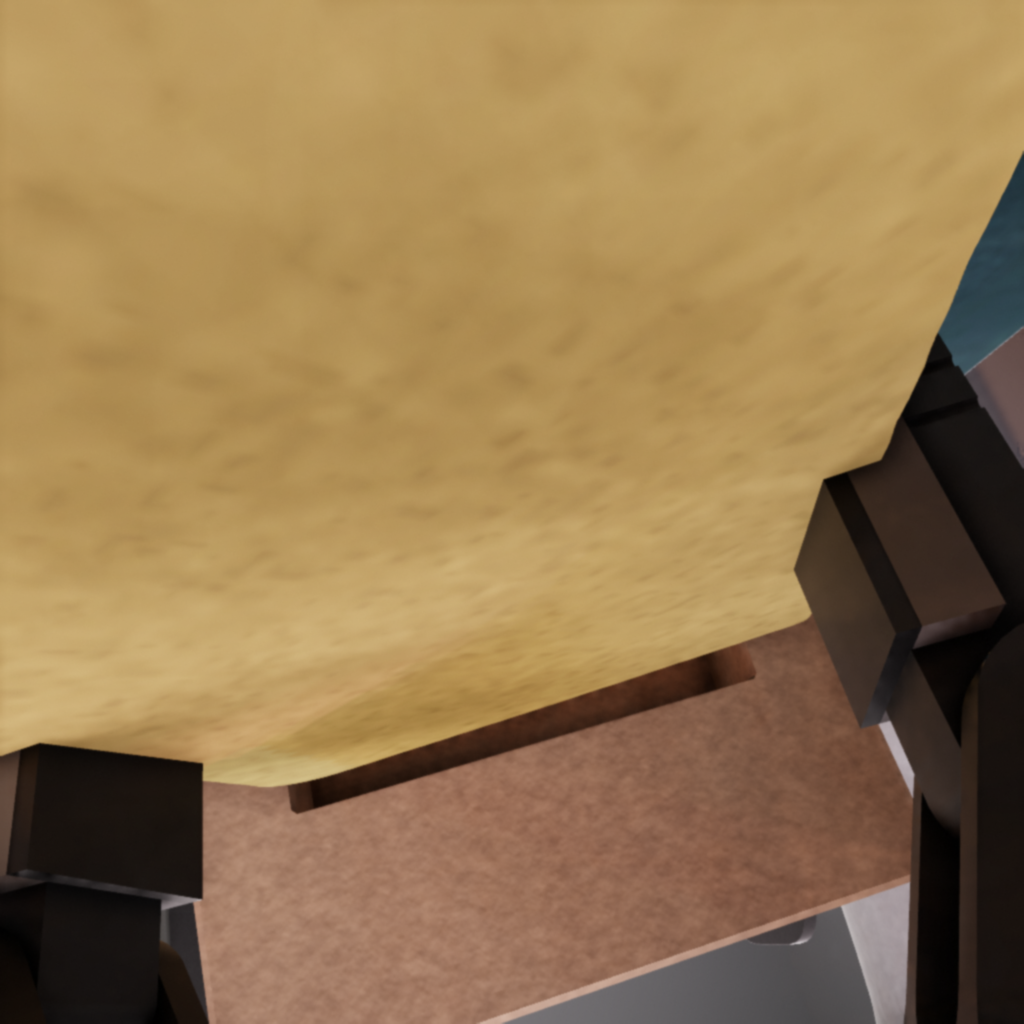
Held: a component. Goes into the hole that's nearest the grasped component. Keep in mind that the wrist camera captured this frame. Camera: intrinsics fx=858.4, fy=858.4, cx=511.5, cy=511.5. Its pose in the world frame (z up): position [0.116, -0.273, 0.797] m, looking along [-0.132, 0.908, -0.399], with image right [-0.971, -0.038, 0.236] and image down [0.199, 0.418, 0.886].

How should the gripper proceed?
Swing the component's back end 13.2° to the right and 6.4° away from the viewer, pivoting on its leading end. Then slide it straight in.
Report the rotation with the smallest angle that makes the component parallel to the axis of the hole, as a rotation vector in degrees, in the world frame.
[1, 0, -15]
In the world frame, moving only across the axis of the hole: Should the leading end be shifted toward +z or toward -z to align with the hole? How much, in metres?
0.0001 m +z
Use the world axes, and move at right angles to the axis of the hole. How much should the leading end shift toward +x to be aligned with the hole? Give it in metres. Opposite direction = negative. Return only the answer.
0.0002
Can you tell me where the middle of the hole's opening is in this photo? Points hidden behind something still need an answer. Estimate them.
(510, 644)
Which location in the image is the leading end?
(517, 599)
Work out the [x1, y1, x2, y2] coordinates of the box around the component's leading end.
[291, 442, 795, 771]
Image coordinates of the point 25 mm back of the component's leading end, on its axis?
(470, 542)
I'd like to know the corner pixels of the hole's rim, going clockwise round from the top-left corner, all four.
(256, 613), (694, 500), (767, 674), (292, 815)
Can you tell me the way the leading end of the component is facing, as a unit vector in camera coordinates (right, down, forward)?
[0.20, 0.34, 0.92]
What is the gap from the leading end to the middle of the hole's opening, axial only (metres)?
0.0206
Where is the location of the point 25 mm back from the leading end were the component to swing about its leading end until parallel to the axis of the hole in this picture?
(527, 522)
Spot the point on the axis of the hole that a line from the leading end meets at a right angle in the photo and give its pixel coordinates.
(516, 600)
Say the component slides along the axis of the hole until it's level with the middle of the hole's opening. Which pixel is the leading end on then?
(511, 643)
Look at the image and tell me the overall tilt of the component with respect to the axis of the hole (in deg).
14.6
